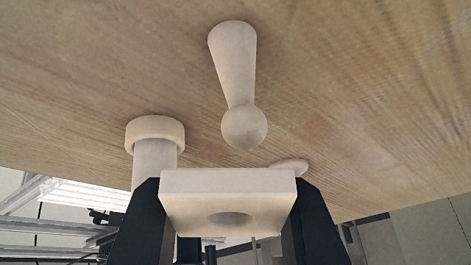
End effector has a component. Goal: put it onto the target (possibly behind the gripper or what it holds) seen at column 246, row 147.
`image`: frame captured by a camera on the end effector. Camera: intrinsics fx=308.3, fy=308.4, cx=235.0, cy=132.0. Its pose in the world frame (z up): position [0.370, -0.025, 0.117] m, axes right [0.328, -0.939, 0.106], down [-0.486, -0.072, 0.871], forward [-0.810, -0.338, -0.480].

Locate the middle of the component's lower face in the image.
(228, 193)

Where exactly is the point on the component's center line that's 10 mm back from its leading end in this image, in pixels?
(228, 219)

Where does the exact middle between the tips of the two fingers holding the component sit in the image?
(228, 188)

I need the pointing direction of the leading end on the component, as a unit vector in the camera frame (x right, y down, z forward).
[-0.02, -0.83, 0.55]

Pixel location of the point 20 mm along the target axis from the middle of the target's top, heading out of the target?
(253, 194)

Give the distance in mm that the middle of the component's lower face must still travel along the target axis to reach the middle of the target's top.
18.8 mm

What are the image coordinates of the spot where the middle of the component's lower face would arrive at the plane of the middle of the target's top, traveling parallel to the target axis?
(224, 149)

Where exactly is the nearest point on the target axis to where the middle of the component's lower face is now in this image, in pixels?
(253, 191)

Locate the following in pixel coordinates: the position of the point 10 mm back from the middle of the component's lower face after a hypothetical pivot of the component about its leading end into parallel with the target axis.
(231, 220)

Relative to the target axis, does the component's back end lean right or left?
left

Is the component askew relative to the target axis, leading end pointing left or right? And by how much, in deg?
5° right

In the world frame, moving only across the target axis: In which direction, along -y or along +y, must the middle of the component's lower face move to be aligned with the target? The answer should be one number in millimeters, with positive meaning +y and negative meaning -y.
-8.8

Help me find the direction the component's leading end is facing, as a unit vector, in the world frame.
[-0.05, -0.11, -0.99]

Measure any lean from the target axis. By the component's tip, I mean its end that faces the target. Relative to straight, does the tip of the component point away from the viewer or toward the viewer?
away

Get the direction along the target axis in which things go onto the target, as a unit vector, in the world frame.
[0.00, 0.00, -1.00]

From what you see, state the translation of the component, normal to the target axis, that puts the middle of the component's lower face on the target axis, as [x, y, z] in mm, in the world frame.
[3.4, -8.8, 0.0]
